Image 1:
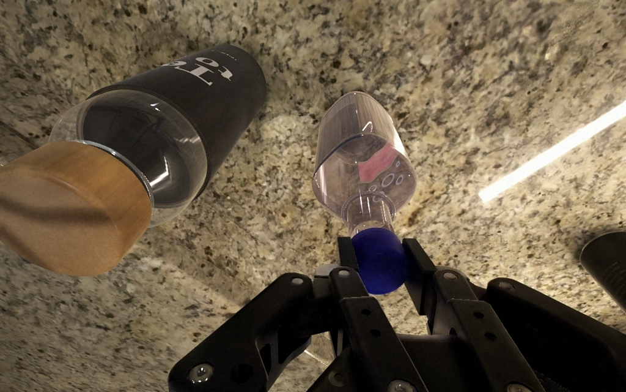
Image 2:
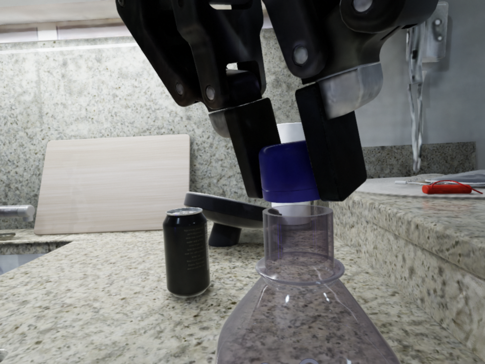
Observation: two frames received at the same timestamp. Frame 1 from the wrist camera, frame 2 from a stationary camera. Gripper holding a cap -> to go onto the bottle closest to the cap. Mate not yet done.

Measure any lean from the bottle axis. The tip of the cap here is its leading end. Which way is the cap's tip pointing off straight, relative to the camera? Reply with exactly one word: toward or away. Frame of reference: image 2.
away
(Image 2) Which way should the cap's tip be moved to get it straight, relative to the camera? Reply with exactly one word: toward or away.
toward
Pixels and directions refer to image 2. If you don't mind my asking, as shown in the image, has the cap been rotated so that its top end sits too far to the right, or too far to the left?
Its top end sits 5° too far to the left.
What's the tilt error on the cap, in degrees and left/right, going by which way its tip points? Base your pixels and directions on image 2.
5° right
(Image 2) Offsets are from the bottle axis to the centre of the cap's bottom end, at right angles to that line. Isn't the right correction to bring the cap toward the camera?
Yes
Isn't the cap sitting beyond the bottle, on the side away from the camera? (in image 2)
Yes
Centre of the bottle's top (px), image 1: [371, 236]
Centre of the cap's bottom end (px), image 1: [374, 250]
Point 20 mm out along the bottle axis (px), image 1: [375, 262]
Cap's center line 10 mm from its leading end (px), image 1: [377, 262]
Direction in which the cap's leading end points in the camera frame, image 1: [0.02, -0.44, 0.90]
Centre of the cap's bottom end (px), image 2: [302, 193]
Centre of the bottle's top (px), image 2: [297, 210]
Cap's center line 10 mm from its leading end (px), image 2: [299, 168]
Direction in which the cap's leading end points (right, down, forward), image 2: [0.15, 0.98, 0.12]
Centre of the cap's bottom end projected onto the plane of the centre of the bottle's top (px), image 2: [302, 207]
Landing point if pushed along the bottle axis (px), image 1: [373, 244]
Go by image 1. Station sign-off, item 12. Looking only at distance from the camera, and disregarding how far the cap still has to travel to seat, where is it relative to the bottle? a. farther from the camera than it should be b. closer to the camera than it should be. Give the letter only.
a
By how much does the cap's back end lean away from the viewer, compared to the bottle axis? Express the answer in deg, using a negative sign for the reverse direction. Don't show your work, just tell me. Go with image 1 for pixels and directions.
-5
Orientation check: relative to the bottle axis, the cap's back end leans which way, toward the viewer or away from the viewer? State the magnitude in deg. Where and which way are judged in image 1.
5° toward
